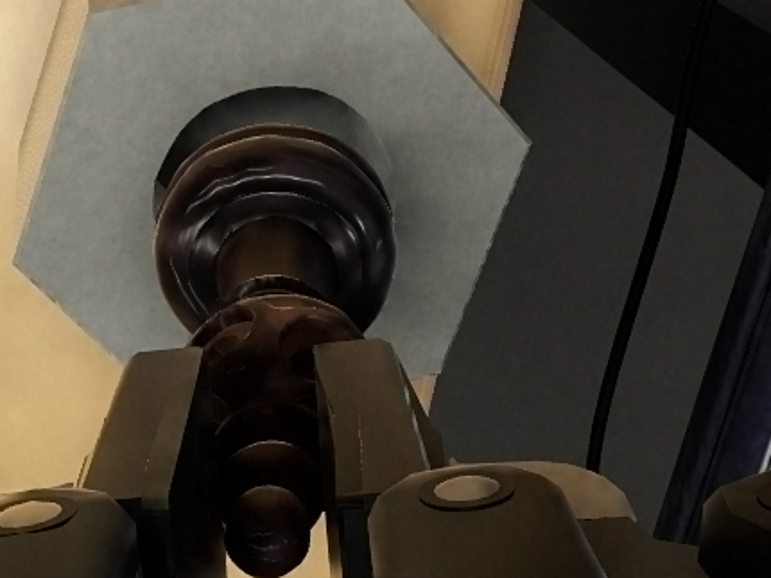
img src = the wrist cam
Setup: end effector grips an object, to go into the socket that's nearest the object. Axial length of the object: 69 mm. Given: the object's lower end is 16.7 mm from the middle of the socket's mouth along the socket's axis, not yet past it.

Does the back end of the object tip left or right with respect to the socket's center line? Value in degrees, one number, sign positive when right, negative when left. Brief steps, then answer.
Leading end at (275, 232)
50 mm back along its center line: (272, 438)
If it were straight, that would be at (347, 426)
The difference has a component of 74.4 px left
At about 11.12 px/mm, that's 74.4 / 11.12 = 6.7 mm
Its back end leans asin(6.7 / 50) = 8° that way, so its leading end points right
Answer: -8

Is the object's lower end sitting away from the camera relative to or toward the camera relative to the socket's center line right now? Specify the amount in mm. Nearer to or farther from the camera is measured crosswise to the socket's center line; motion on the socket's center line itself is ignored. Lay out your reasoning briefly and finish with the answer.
Leading end at (275, 232), socket at (275, 203)
Gap along the axis ≈ 16.7 mm
Pushed straight in, it lands at (259, 186)
Its miss has a component of 22.0 px toward the camera
Scale that way ≈ 7.28 px/mm
Offset = 22.0 / 7.28 = 3.0 mm
Answer: toward, 3.0 mm

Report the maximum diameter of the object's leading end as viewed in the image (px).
236 px

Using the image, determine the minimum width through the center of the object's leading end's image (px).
219 px

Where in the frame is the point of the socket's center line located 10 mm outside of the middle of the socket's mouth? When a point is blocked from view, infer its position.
(286, 230)

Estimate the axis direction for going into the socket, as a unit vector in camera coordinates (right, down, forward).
[-0.15, -0.35, 0.92]

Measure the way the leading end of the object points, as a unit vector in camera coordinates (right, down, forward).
[-0.02, -0.37, 0.93]

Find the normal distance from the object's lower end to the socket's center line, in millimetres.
3.3 mm
